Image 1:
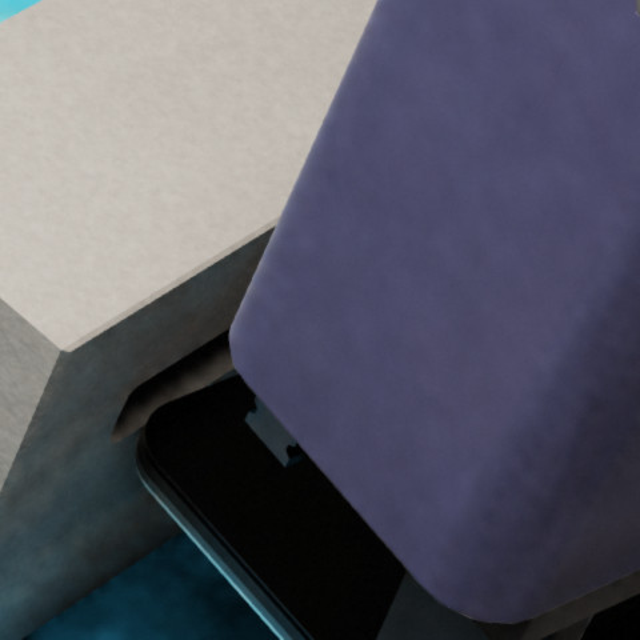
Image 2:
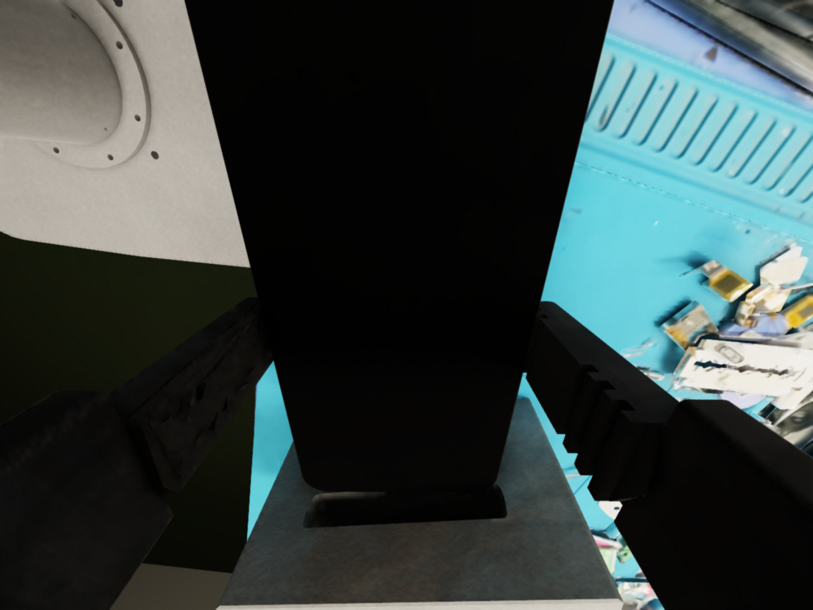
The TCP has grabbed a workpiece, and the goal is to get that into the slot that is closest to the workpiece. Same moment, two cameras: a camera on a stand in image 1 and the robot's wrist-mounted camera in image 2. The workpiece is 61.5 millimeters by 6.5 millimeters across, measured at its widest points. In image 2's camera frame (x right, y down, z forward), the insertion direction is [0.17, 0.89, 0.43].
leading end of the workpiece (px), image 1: [297, 359]

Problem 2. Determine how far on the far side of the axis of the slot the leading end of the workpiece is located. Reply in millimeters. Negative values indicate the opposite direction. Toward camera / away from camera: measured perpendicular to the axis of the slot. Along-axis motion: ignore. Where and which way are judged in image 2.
3.5

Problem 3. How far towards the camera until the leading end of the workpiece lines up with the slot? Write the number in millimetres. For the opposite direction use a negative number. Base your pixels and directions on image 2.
3.5
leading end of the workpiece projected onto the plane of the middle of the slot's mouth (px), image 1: [271, 337]
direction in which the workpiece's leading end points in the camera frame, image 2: [-0.01, 0.89, 0.45]
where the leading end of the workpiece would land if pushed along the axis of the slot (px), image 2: [402, 492]

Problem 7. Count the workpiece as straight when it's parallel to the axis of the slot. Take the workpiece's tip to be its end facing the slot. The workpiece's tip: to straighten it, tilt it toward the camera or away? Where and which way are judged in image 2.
Toward, by 4°.

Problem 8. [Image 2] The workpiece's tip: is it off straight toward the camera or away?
Away, by 4°.
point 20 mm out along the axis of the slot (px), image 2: [389, 465]
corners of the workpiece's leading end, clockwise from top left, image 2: [320, 475], [480, 476], [484, 495], [315, 493]

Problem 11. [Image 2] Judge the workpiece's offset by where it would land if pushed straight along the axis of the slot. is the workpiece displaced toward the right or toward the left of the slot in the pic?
toward the right

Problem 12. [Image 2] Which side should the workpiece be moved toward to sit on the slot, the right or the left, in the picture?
left
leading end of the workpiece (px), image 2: [399, 484]
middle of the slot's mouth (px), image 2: [401, 504]
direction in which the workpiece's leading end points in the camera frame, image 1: [-0.61, -0.66, 0.43]

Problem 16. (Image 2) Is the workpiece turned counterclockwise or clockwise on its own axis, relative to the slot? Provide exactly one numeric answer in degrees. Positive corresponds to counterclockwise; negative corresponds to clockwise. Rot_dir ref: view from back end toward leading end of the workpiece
2

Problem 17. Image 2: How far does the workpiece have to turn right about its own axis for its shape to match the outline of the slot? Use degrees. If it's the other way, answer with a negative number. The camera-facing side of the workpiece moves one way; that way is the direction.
-2
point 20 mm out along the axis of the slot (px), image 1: [399, 417]
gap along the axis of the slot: 4.4 mm
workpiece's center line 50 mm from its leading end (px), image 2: [399, 364]
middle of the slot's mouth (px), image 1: [281, 317]

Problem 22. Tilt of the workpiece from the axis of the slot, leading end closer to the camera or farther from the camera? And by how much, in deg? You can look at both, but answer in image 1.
farther, 8 degrees

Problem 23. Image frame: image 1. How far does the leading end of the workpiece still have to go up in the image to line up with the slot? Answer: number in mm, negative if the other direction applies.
2.8

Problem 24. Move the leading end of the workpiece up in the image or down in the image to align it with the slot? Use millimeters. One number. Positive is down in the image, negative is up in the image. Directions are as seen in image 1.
-2.8
